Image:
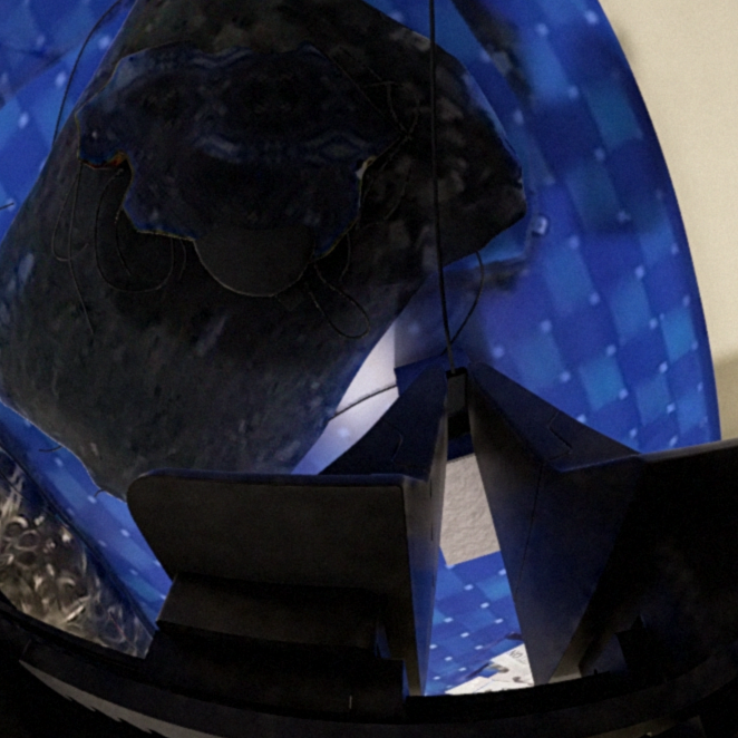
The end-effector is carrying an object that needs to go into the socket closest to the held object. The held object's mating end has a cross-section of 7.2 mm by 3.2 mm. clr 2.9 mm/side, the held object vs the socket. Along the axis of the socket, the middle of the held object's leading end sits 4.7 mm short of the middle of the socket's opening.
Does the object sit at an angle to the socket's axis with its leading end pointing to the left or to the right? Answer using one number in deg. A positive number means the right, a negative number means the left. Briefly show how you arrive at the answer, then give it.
Leading end at [456, 408]
50 mm back along its center line: [456, 209]
If it were straight, that would be at [403, 215]
The difference has a component of 51.2 px to the right
At about 4.68 px/mm, that's 51.2 / 4.68 = 10.9 mm
Its tail end leans asin(10.9 / 50) = 13° that way, so its leading end points to the left
Answer: -13
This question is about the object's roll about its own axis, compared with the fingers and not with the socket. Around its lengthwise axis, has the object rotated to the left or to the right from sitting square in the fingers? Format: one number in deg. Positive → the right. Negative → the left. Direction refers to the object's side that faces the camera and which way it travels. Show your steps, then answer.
Across its leading end, its midline runs from [444, 412] to [468, 404]
Square in the fingers, that would run from [442, 409] to [470, 408]
So it's rolled about 25° to the right
Answer: 25
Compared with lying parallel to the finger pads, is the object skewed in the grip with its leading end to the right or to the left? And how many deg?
0°
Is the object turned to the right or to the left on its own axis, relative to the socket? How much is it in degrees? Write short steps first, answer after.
Across its leading end, its midline runs from [444, 412] to [468, 404]
Matched to the socket, that would run from [443, 410] to [469, 407]
So it's rolled about 18° to the right
Answer: Right, 18°
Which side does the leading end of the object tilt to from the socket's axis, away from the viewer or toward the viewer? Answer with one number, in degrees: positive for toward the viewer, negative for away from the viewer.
-4
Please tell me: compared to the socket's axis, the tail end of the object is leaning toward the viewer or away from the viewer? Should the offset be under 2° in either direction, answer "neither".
Toward
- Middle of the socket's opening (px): [459, 423]
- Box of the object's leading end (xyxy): [441, 401, 471, 415]
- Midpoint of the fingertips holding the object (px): [451, 382]
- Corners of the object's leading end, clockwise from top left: [441, 409], [464, 401], [471, 407], [447, 415]
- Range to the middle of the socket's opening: 11.4 cm
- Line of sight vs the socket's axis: 56°
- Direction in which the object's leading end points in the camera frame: [0.04, 0.90, 0.43]
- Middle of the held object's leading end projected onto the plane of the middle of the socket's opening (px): [460, 423]
